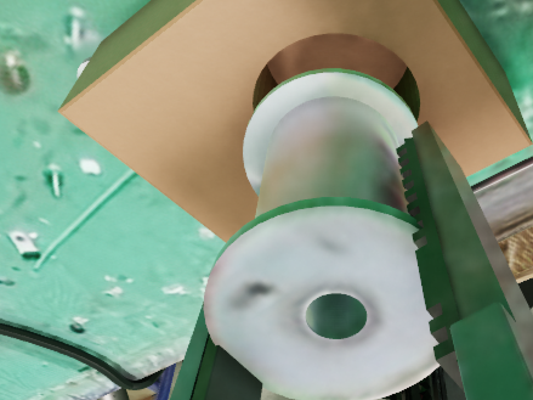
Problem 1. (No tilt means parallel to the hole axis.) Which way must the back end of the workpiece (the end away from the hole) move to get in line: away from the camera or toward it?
Away from the camera

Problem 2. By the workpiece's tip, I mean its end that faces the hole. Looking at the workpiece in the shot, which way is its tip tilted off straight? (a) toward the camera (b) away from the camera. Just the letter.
b

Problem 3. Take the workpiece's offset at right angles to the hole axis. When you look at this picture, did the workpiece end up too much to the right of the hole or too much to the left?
left
